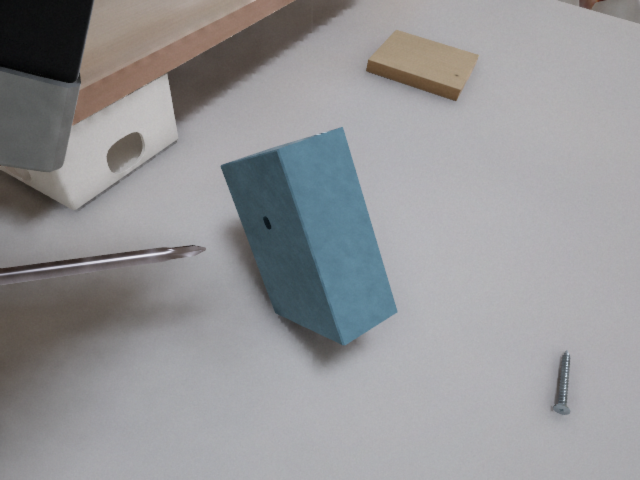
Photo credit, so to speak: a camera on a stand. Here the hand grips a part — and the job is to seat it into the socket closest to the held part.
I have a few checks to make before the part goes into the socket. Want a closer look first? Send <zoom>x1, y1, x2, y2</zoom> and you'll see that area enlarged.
<zoom>90, 140, 330, 380</zoom>
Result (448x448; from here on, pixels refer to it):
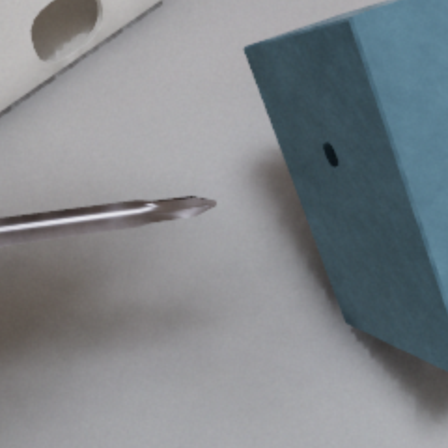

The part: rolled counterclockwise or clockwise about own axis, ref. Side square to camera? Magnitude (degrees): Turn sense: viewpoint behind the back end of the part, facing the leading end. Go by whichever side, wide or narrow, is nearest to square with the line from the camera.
Hard to tell from this view: somewhere between 37.0° clockwise and 1.0° clockwise. I'd look again from closer, or from another side.

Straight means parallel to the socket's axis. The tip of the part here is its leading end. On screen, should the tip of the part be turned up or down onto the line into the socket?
up

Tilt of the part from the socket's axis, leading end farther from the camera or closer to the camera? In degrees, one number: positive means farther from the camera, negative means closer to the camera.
-4.0

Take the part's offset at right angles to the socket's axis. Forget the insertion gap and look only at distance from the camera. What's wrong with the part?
Too close to the camera.

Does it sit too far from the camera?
No.

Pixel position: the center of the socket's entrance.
(330, 154)

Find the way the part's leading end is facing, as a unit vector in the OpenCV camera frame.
[0.91, -0.13, 0.40]

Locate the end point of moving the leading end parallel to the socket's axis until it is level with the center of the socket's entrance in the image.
(339, 150)

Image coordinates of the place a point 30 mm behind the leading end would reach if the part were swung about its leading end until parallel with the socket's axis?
(55, 271)
